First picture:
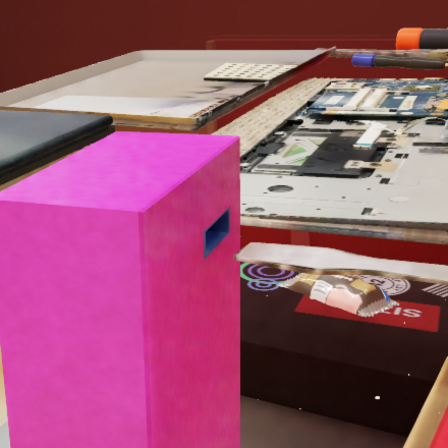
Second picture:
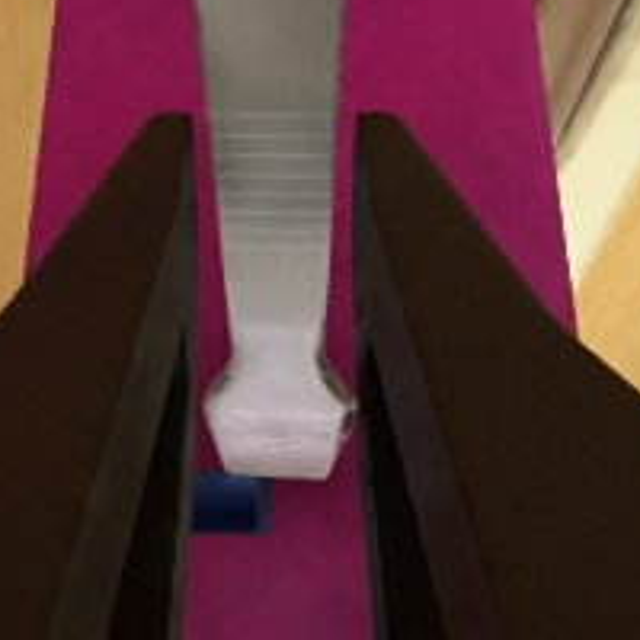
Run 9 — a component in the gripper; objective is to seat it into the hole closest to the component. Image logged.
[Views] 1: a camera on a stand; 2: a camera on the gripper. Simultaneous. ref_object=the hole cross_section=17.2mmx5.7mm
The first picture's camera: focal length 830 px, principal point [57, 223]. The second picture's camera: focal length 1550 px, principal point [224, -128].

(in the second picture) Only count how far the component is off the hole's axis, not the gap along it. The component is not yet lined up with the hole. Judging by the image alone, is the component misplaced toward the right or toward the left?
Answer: Toward the right

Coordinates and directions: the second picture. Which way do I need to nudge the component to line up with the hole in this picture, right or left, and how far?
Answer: Left, 10.6 mm

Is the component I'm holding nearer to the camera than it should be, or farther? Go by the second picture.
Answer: It's nearer than it should be.
